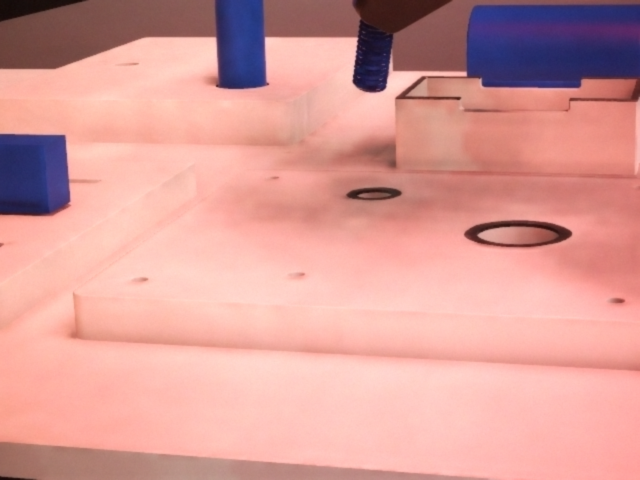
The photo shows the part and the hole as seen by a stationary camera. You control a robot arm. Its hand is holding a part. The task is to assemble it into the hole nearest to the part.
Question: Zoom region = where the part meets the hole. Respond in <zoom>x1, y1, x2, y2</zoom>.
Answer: <zoom>240, 0, 540, 300</zoom>
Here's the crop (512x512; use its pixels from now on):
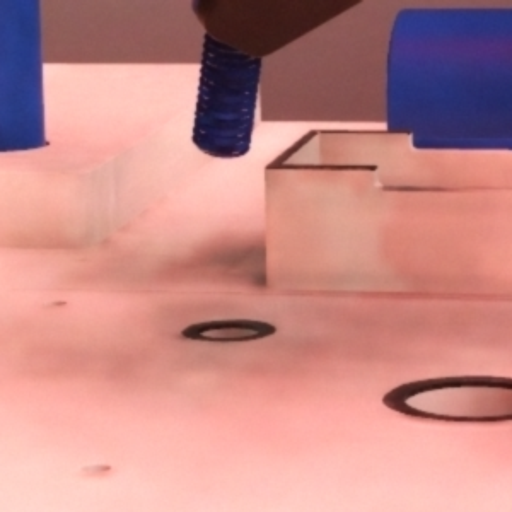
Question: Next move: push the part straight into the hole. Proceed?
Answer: No. Swing the part's tail end 7.8° left and 19.5° away from the camera, pivoting on its leading end. Move the part 0.5 mm right and 2.4 mm toward the camera. Then slide it straight in.
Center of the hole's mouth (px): (229,330)
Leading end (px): (220,144)
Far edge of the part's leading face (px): (221,130)
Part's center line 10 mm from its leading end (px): (229,78)
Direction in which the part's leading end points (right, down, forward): [-0.09, 0.82, 0.56]
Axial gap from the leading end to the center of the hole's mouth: 25.4 mm
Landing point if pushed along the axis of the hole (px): (225,326)
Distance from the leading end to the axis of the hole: 2.5 mm
